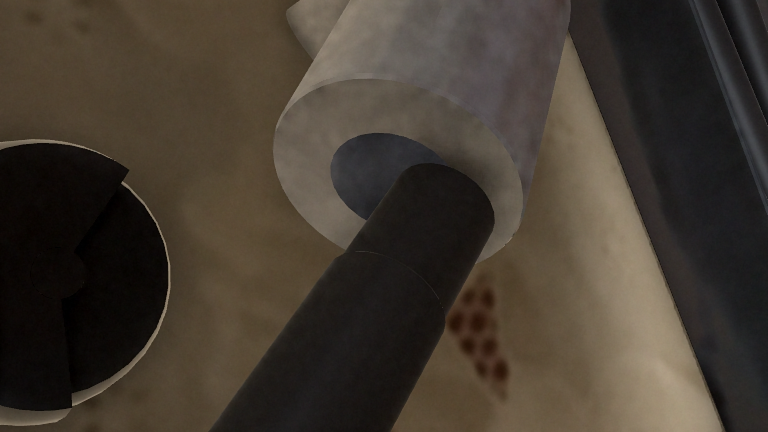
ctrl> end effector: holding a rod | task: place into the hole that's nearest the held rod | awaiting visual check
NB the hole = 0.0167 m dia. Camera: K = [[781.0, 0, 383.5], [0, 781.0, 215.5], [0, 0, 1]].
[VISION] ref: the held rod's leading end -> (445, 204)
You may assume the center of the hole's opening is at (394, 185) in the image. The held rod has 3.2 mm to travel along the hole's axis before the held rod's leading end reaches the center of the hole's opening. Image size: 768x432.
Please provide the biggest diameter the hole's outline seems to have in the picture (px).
134 px
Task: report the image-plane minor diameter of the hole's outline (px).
93 px
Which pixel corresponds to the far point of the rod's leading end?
(431, 237)
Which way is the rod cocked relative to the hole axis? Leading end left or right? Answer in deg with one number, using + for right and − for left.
10
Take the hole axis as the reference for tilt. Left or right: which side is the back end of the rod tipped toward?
Left
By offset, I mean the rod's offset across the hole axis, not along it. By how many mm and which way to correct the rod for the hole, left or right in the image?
6.6 mm left
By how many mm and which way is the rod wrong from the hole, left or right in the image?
6.6 mm right
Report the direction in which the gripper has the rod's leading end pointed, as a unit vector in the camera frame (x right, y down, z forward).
[0.43, -0.62, 0.66]
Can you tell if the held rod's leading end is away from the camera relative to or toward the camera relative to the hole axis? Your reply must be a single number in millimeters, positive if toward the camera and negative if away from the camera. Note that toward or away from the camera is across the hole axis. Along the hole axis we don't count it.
3.4
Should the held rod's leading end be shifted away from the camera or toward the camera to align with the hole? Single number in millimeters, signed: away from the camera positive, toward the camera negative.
3.4
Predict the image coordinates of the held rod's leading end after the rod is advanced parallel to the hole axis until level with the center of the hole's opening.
(451, 186)
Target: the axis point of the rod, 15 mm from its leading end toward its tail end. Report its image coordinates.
(390, 291)
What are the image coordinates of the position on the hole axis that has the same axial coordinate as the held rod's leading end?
(386, 203)
